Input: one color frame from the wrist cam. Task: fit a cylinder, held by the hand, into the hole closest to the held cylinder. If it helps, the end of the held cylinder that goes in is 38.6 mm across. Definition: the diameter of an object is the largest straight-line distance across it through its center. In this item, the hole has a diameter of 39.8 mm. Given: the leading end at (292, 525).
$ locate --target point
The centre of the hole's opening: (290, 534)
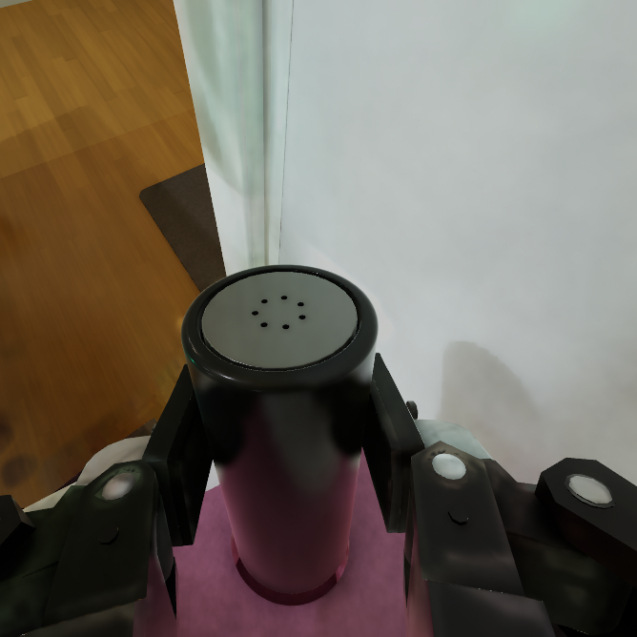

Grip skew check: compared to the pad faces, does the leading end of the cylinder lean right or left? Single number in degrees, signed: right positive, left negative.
-1

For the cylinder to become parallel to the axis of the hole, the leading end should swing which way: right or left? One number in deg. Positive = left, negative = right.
5

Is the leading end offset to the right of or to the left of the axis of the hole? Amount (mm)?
0.2 mm right

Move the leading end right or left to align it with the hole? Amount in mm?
0.2 mm left

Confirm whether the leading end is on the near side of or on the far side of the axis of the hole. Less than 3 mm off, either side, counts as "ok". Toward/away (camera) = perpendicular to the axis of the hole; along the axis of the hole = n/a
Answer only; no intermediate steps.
ok

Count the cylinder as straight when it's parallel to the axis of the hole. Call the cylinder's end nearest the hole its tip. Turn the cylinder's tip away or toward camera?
toward

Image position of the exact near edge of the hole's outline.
(282, 604)

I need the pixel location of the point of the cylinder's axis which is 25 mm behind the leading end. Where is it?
(289, 484)

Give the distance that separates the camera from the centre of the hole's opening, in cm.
15.6 cm

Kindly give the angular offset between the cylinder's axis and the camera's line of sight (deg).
25

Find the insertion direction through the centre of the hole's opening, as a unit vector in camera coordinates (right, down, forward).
[-0.07, 0.86, 0.50]

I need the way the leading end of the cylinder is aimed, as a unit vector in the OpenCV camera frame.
[0.03, 0.83, 0.56]

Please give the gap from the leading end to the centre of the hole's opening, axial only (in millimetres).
4.6

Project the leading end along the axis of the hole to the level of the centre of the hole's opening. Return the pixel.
(291, 533)
